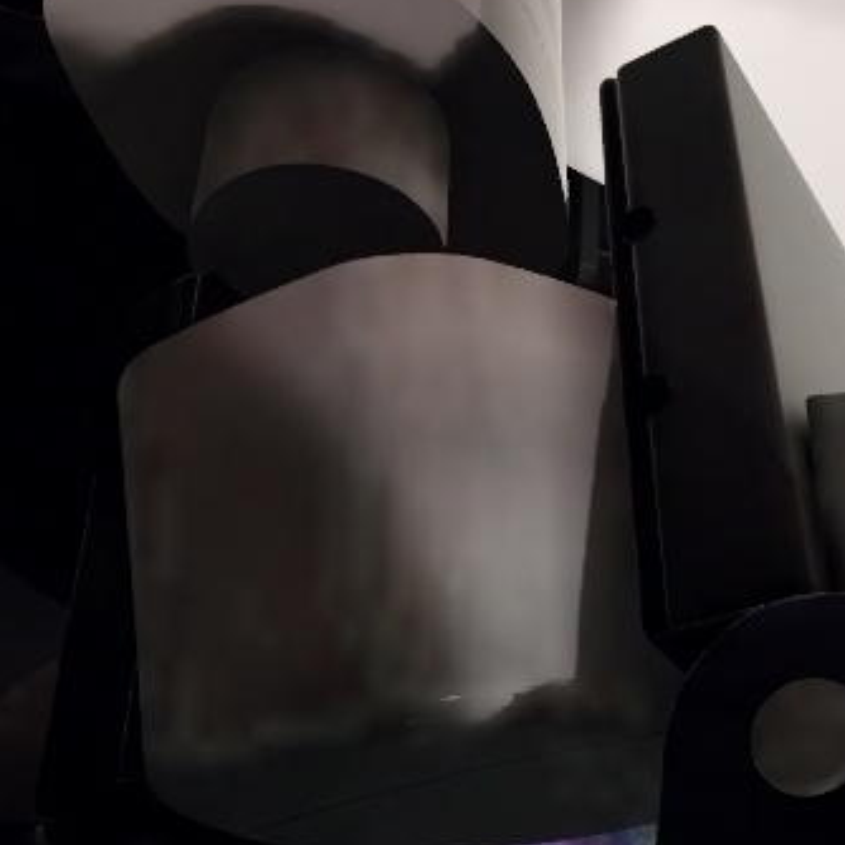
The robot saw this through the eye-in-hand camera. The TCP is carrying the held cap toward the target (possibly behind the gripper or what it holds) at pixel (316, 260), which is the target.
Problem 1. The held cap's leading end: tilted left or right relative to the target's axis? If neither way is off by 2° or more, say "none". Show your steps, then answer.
Leading end at (469, 439)
20 mm back along its center line: (523, 775)
If it were straight, that would be at (466, 754)
The difference has a component of 65.2 px right
At about 18.89 px/mm, that's 65.2 / 18.89 = 3.5 mm
Its rear end leans asin(3.5 / 20) = 10° that way, so its leading end points left
=> Left
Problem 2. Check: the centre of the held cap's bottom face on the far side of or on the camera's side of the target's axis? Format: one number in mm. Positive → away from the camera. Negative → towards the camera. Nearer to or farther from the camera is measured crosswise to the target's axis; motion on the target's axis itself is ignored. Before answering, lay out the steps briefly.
Leading end at (469, 439), target at (316, 260)
Gap along the axis ≈ 18.4 mm
Pushed straight on, it lands at (471, 217)
Its miss has a component of 52.1 px towards the camera
Scale that way ≈ 10.3 px/mm
Offset = 52.1 / 10.3 = 5.1 mm
=> -5.1
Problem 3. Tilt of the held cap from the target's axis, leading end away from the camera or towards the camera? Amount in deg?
Towards, 12°
